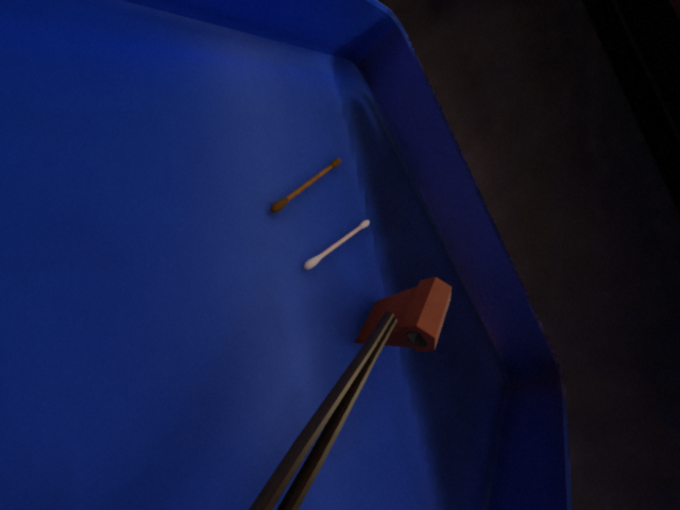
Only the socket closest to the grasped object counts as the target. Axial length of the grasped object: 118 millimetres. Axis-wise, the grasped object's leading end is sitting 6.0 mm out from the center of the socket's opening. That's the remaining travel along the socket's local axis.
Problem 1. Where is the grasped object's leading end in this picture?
(390, 317)
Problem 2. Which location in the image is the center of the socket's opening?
(416, 339)
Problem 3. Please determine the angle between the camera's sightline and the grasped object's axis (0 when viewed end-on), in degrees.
54
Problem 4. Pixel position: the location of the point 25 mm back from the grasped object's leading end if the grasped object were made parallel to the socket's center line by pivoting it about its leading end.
(366, 366)
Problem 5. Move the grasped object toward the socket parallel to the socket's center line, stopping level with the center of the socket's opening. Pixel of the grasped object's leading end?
(395, 307)
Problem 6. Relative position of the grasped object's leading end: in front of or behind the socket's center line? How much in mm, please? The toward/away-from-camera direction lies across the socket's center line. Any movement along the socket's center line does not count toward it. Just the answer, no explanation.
14.9 mm in front
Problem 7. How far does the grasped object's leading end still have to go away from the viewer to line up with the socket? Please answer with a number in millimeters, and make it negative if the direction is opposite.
14.9
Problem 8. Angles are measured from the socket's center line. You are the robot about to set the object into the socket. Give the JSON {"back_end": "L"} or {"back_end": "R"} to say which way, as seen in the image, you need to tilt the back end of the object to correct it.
{"back_end": "R"}
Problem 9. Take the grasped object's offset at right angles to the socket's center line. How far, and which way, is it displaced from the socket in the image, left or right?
13.6 mm left
